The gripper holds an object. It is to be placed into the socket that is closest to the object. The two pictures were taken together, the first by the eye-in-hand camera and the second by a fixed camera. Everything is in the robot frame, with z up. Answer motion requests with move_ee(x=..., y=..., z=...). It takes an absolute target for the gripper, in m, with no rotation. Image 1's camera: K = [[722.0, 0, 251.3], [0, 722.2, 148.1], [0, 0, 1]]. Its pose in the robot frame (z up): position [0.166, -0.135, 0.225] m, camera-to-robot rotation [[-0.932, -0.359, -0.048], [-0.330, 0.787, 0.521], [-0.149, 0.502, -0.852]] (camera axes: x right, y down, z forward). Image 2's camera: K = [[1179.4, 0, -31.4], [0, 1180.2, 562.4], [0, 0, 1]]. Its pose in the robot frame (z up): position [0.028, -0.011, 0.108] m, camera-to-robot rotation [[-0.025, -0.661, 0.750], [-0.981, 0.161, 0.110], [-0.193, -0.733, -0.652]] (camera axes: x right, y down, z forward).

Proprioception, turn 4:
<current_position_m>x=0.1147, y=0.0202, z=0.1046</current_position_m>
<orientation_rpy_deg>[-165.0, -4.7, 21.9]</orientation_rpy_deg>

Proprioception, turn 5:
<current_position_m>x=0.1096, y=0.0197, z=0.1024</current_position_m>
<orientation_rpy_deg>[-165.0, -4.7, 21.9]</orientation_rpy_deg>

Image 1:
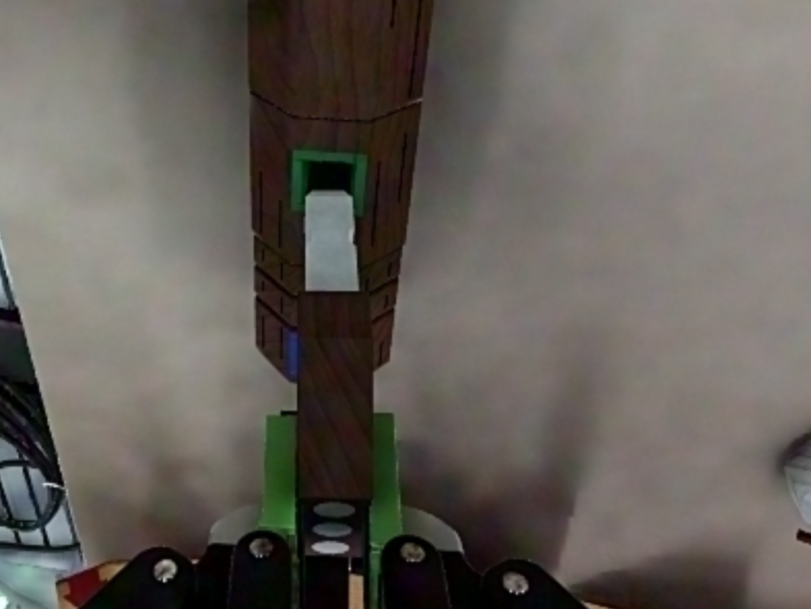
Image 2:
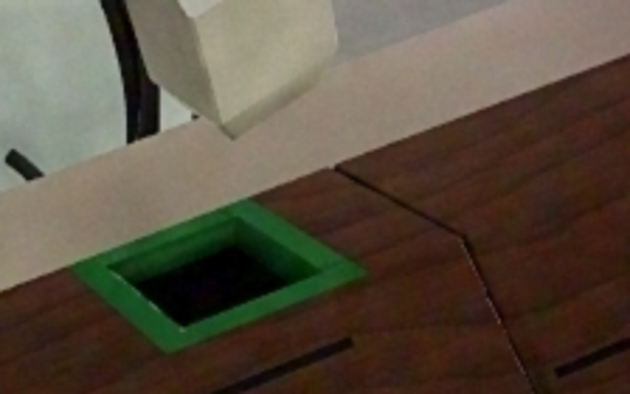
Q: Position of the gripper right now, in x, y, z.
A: x=0.1096, y=0.0197, z=0.1024

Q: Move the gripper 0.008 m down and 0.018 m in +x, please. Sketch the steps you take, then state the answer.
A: Now at x=0.1096, y=0.0197, z=0.1024
Move by x=0.0180, y=0.0000, z=-0.0080
x: 0.1096 + 0.0180 = 0.1276
y: 0.0197 + 0.0000 = 0.0197
z: 0.1024 - 0.0080 = 0.0944
Answer: move_ee(x=0.1276, y=0.0197, z=0.0944)

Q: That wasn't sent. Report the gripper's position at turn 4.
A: x=0.1147, y=0.0202, z=0.1046
